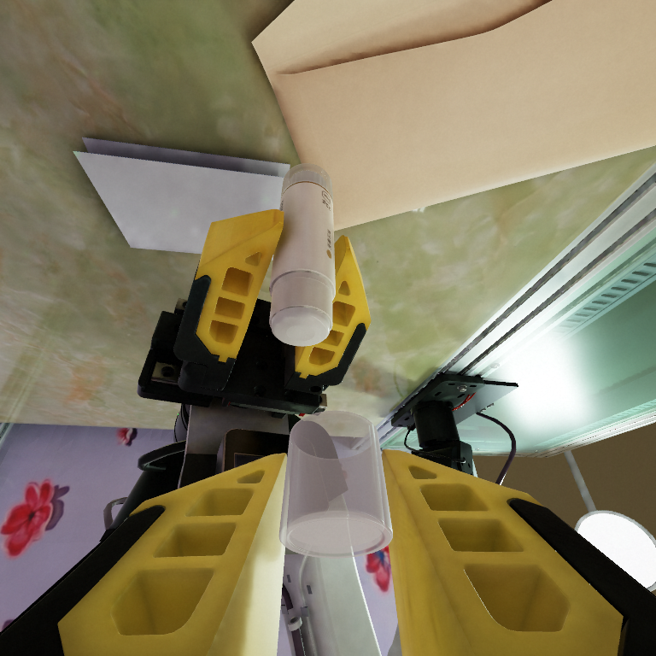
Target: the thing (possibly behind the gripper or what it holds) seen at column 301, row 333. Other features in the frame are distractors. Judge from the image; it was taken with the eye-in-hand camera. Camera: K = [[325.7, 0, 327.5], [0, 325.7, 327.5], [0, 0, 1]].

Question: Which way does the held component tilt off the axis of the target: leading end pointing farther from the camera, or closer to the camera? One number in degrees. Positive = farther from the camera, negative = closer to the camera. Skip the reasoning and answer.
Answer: +16.2

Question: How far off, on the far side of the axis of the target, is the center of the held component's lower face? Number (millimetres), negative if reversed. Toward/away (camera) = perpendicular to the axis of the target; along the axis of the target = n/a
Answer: +0.4

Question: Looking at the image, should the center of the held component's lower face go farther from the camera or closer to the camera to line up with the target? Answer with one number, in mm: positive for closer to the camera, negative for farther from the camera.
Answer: +0.4
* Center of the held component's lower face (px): (333, 437)
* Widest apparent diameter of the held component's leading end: 88 px
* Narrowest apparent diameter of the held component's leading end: 50 px
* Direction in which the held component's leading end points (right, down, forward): [0.00, -0.63, 0.78]
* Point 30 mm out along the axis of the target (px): (299, 417)
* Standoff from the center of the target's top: 35.8 mm
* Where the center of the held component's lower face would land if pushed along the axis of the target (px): (330, 333)
